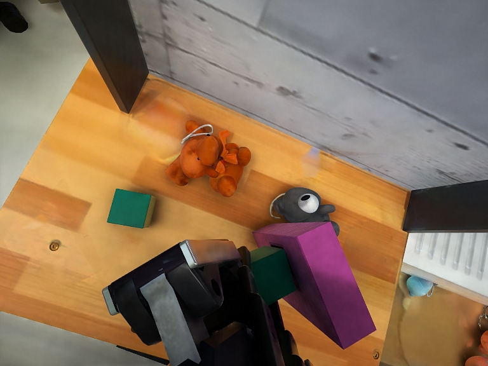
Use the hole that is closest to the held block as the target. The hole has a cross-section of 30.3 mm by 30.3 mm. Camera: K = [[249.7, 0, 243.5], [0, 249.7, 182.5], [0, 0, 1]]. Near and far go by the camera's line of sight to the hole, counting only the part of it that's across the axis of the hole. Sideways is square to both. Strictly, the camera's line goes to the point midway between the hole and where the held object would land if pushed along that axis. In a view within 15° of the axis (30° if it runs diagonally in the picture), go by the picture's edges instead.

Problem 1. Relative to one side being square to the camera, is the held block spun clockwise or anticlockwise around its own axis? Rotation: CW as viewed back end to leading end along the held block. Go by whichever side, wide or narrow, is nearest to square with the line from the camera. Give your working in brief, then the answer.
Across its leading end, its midline runs from [273, 246] to [285, 285]
Square to the camera, that would run from [270, 247] to [288, 286]
So it's rolled about 20° clockwise
Final answer: Clockwise
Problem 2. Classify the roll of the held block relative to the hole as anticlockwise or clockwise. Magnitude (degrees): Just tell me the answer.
Clockwise, 5°
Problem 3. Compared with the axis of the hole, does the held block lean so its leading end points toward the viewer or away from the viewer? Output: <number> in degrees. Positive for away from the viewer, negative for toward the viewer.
12
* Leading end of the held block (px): [279, 266]
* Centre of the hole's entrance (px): [283, 264]
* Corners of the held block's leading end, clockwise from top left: [264, 245], [284, 248], [296, 290], [275, 281]
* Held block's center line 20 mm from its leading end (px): [255, 277]
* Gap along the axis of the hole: 4.7 mm
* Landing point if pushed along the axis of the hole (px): [285, 263]
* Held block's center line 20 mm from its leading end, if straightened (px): [254, 277]
